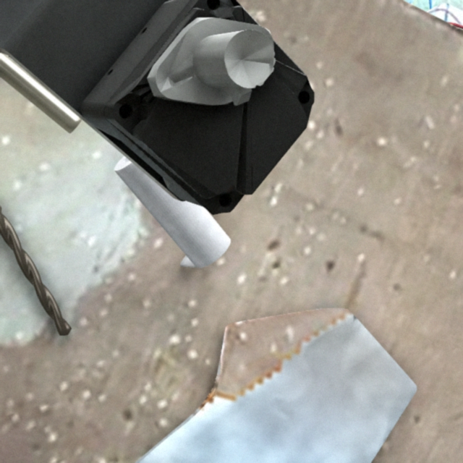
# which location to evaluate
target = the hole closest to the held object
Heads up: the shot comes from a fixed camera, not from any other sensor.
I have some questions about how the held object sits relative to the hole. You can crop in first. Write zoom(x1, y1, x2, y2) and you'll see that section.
zoom(0, 0, 220, 220)
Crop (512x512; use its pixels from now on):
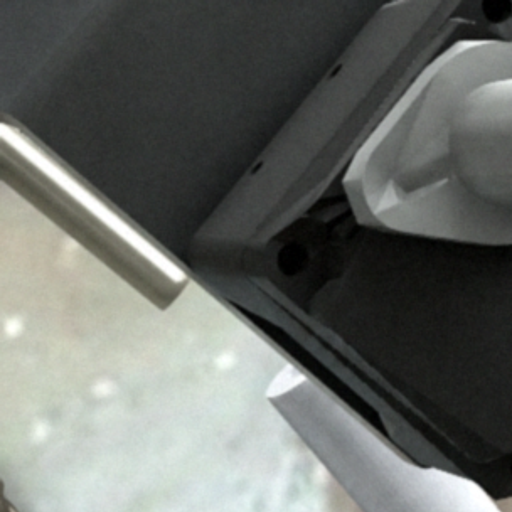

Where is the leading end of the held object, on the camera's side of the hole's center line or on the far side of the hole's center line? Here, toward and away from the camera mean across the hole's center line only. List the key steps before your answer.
Leading end at (177, 293), hole at (308, 361)
Gap along the axis ≈ 19.2 mm
Pushed straight in, it lands at (270, 403)
Its miss has a component of 8.0 px towards the camera
Scale that way ≈ 1.66 px/mm
Offset = 8.0 / 1.66 = 4.8 mm
Final answer: camera's side

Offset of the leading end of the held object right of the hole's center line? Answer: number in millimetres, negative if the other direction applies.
-7.6

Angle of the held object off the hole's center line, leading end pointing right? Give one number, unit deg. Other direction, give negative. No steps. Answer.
11

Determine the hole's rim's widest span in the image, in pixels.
52 px

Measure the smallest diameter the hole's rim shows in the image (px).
12 px

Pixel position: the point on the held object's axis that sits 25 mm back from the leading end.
(21, 165)

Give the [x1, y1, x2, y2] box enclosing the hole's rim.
[287, 344, 329, 379]

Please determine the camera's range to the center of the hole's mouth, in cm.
25.2 cm

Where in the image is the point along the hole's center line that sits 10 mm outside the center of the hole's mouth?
(261, 305)

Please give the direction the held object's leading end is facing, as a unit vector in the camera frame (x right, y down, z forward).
[0.72, 0.60, 0.34]

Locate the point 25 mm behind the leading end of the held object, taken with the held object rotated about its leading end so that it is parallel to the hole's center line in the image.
(47, 139)
